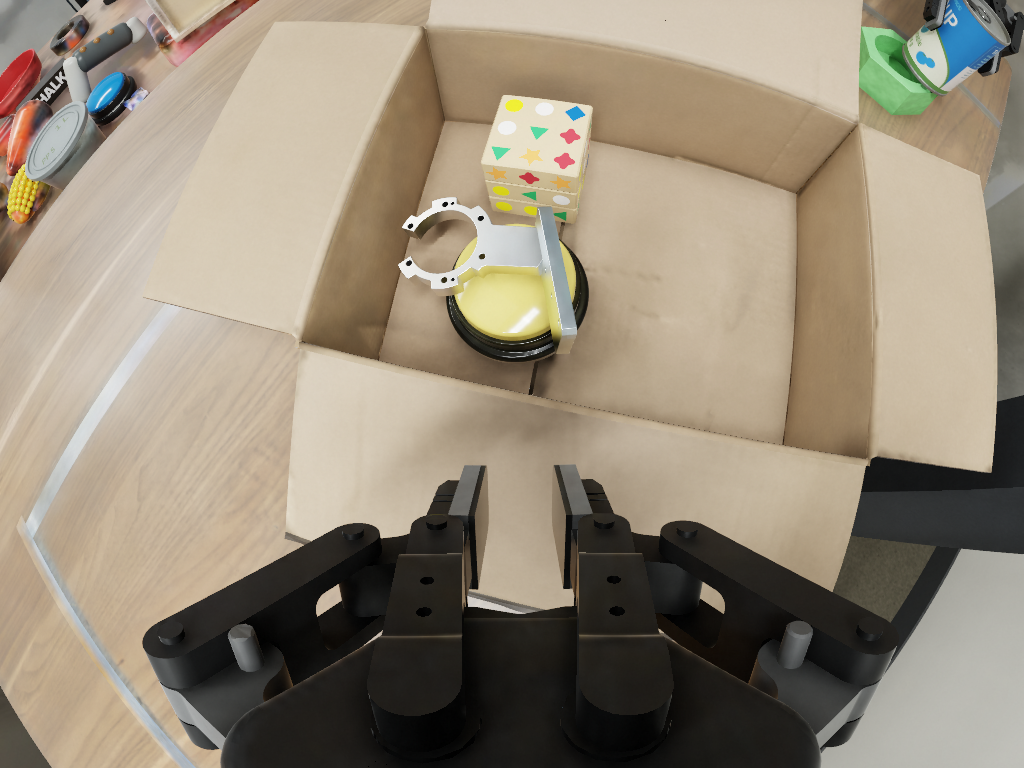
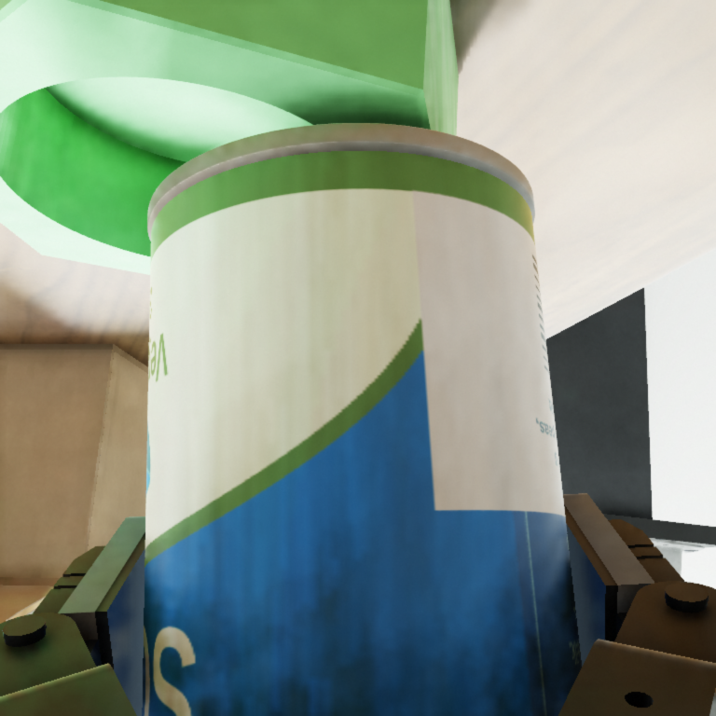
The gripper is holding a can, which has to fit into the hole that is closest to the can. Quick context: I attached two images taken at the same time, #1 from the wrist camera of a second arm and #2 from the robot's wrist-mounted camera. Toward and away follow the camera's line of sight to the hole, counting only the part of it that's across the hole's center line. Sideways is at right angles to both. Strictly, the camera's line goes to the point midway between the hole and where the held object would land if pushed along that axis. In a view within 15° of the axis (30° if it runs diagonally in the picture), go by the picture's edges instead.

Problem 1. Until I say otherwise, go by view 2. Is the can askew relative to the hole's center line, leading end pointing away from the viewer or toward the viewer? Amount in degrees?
Toward, 1°
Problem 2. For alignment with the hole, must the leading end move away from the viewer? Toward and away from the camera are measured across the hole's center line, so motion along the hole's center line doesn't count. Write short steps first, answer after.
View 2: leading end at (342,222), hole at (189,192)
View 1: leading end at (925,69), hole at (901,58)
Let g be the gap along the axis, d the offset away from view 2's camera, and s the offset to the right in view 2
s ≈ 27.2 mm
In view 2 it looks 0.6 mm out along the axis: 0.89 g + 0.45 d - 0.04 s = 0.6
In view 1 it looks 8.8 mm out along the axis: 0.89 g - 0.45 d + 0.09 s = 8.8
Solving: g = 4.5 mm, d = -5.2 mm
So: Yes
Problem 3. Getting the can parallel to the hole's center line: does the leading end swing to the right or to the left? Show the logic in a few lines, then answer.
Leading end at (342,222)
50 mm back along its center line: (355,511)
If it were straight, that would be at (319,509)
The difference has a component of 36.7 px to the right
At about 6.25 px/mm, that's 36.7 / 6.25 = 5.9 mm
Its rear end leans asin(5.9 / 50) = 7° that way, so its leading end points to the left
So: Right
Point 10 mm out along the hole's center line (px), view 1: (906,52)
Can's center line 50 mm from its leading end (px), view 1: (954,43)
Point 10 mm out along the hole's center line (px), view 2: (182,243)
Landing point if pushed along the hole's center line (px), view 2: (343,199)
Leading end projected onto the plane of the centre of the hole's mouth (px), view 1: (923,72)
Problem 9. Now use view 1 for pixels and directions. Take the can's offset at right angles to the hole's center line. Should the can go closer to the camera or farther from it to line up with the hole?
Closer
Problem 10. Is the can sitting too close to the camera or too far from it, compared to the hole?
Too far
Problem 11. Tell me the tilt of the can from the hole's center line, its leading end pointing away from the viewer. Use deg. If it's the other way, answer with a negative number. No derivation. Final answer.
-1
